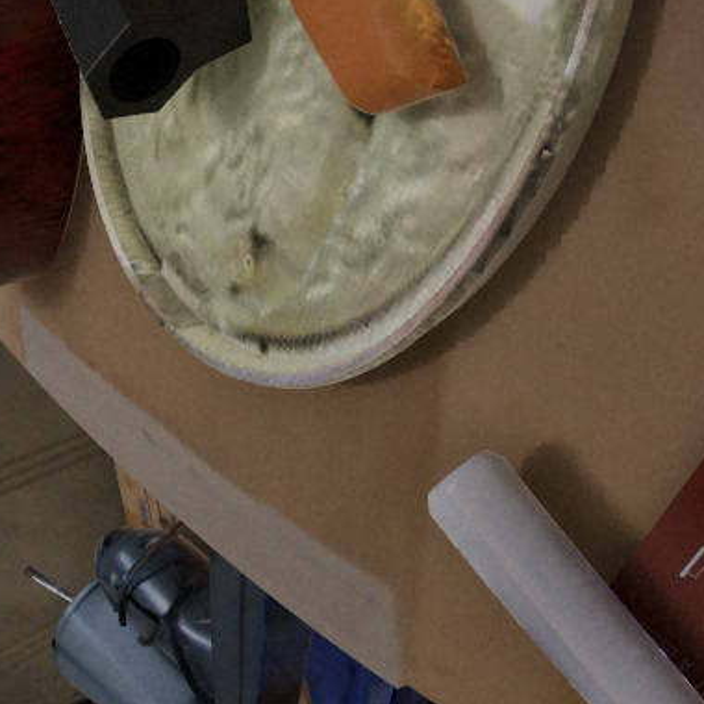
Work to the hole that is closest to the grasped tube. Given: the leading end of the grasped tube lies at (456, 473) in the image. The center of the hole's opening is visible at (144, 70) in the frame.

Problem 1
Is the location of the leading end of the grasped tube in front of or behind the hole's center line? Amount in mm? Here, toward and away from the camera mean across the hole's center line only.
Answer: Behind, 4 mm
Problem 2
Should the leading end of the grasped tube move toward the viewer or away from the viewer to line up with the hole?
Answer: Toward
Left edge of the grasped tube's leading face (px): (422, 500)
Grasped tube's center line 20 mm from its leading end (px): (546, 584)
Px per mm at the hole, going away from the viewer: 3.8
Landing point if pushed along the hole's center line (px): (180, 65)
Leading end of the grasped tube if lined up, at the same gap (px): (420, 496)
